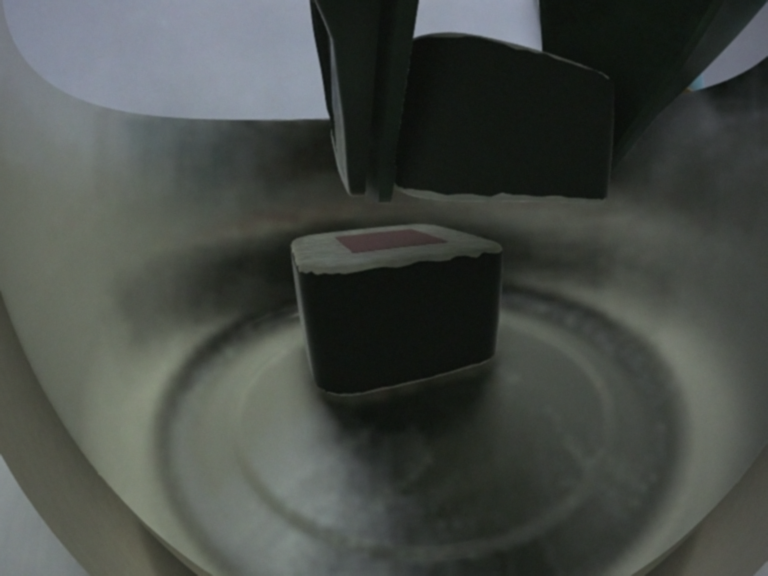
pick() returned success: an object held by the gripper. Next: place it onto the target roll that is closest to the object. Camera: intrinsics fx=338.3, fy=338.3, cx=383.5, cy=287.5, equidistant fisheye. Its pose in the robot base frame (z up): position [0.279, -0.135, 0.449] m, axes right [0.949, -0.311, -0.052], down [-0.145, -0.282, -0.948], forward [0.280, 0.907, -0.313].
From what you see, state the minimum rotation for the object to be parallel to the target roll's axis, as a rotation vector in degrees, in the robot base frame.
[-6, 0, 0]

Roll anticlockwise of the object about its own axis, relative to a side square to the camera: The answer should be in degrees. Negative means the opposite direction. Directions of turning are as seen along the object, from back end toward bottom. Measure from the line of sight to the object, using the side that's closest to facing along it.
31

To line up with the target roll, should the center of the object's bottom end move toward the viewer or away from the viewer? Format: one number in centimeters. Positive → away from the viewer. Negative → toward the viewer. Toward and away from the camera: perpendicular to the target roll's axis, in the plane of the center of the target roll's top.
0.57

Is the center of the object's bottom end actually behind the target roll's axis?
no

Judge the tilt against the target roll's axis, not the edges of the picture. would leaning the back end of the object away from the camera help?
yes

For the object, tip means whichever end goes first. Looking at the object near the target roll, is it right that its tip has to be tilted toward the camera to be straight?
Yes

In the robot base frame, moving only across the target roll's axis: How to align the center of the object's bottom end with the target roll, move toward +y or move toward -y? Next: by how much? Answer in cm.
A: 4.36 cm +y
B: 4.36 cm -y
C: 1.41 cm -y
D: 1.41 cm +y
D

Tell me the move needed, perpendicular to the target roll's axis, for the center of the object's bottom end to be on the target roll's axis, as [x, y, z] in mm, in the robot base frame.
[-16.2, 14.1, 0.0]

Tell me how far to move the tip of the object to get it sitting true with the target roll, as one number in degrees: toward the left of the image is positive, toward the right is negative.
-3°

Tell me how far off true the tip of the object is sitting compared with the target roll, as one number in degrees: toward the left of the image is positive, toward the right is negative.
3°

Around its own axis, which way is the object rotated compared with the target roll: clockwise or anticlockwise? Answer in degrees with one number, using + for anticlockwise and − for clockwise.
-4

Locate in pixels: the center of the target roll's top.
(384, 238)

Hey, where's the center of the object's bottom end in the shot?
(480, 185)

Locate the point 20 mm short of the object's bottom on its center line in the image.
(482, 87)

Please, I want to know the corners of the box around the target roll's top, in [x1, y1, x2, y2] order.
[287, 221, 520, 274]

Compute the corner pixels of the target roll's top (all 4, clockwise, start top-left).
(287, 236), (428, 221), (520, 246), (297, 274)

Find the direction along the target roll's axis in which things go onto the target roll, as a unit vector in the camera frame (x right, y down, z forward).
[0.05, 0.95, 0.31]

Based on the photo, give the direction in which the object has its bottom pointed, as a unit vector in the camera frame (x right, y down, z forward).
[0.01, 0.91, 0.41]

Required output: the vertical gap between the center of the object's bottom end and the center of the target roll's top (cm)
1.18 cm

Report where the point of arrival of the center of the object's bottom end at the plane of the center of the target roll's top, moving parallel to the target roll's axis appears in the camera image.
(480, 242)

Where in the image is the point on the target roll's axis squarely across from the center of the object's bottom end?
(382, 186)
